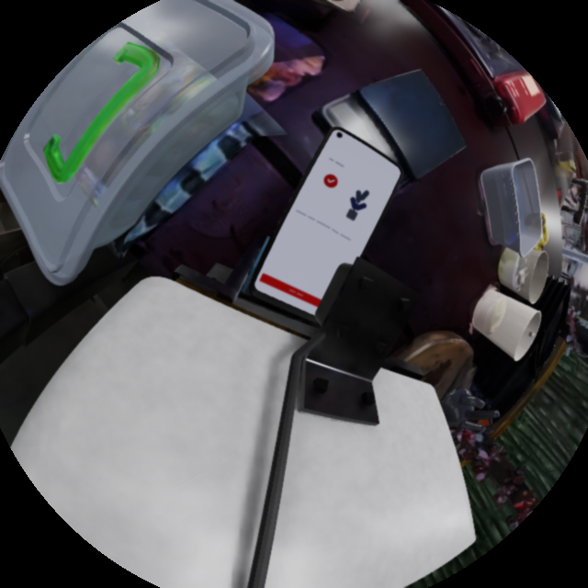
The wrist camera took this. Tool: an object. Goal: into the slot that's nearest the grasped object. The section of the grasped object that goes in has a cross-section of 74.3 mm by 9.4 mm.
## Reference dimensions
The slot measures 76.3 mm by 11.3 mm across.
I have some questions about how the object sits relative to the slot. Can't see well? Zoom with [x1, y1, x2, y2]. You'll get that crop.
[90, 70, 410, 390]
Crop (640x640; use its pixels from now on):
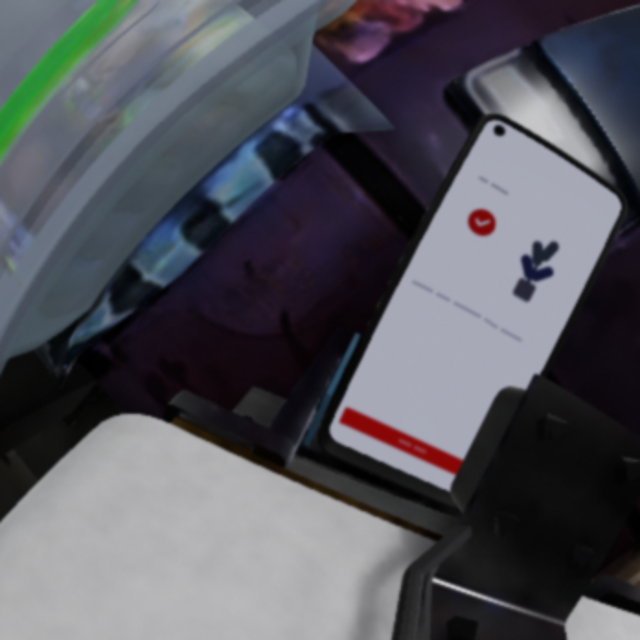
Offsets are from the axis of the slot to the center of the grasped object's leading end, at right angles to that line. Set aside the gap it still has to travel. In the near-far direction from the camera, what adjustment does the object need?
Move it farther from the camera.
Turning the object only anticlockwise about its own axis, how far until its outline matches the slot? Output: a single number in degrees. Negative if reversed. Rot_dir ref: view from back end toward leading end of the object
4
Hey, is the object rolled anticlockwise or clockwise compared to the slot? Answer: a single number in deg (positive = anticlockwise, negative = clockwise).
-4
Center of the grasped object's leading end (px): (392, 481)
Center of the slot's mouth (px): (345, 468)
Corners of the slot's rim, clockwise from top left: (265, 432), (419, 491), (423, 502), (261, 441)
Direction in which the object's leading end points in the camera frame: [-0.45, 0.86, 0.23]
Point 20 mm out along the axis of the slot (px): (363, 428)
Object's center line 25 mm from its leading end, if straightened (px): (417, 430)
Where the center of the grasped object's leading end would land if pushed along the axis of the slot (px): (386, 492)
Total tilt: 2 degrees
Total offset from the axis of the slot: 21 mm
